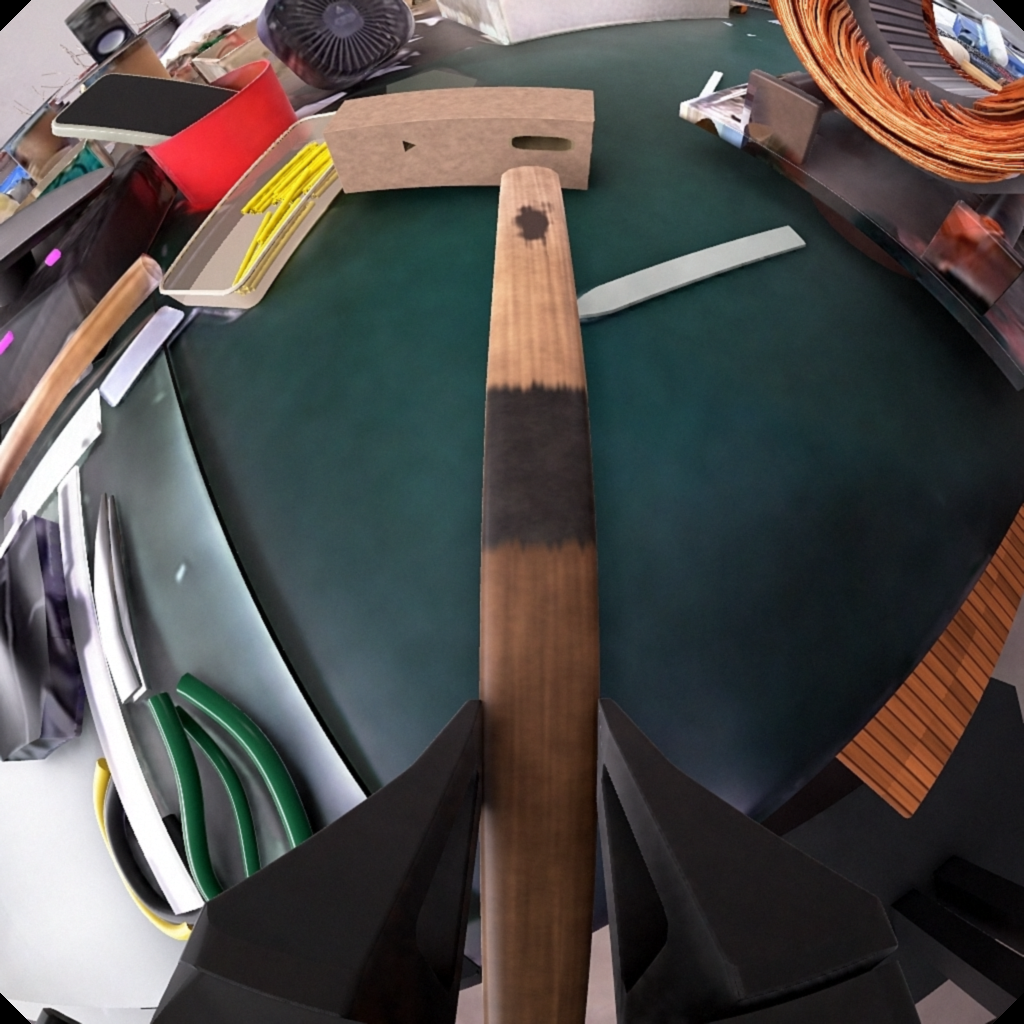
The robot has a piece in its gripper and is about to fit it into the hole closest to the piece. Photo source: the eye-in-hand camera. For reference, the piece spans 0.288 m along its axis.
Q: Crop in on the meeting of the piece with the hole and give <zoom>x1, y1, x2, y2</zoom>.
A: <zoom>410, 90, 650, 330</zoom>
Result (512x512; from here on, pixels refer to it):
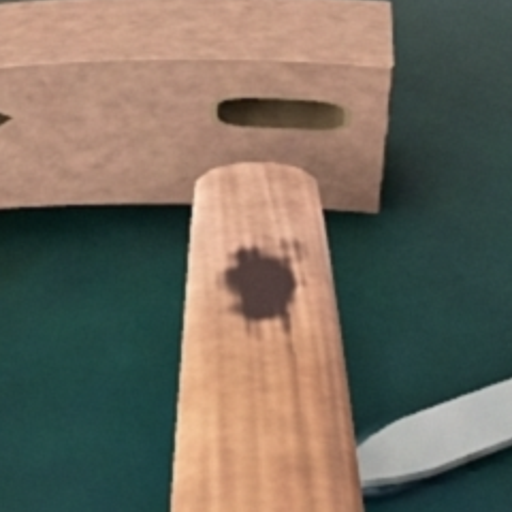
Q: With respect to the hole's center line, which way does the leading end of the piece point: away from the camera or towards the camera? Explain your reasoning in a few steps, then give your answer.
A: Leading end at (255, 166)
50 mm back along its center line: (261, 334)
If it were straight, that would be at (231, 339)
The difference has a component of 7.1 px towards the camera
At about 4.47 px/mm, that's 7.1 / 4.47 = 1.6 mm
Its rear end leans asin(1.6 / 50) = 2° that way, so its leading end points away from the camera
Final answer: away
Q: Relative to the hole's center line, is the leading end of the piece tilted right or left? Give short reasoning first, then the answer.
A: Leading end at (255, 166)
50 mm back along its center line: (261, 334)
If it were straight, that would be at (231, 339)
The difference has a component of 29.2 px right
At about 6.5 px/mm, that's 29.2 / 6.5 = 4.5 mm
Its rear end leans asin(4.5 / 50) = 5° that way, so its leading end points left
Final answer: left
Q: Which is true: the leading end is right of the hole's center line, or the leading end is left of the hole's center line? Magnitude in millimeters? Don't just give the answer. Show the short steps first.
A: Leading end at (255, 166), hole at (280, 113)
Gap along the axis ≈ 20.8 mm
Pushed straight in, it lands at (263, 112)
Its miss has a component of 17.2 px left
Scale that way ≈ 5.09 px/mm
Offset = 17.2 / 5.09 = 3.4 mm
Final answer: left, 3.4 mm
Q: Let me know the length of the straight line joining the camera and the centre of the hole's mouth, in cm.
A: 22.4 cm
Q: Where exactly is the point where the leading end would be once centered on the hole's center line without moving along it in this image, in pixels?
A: (274, 167)
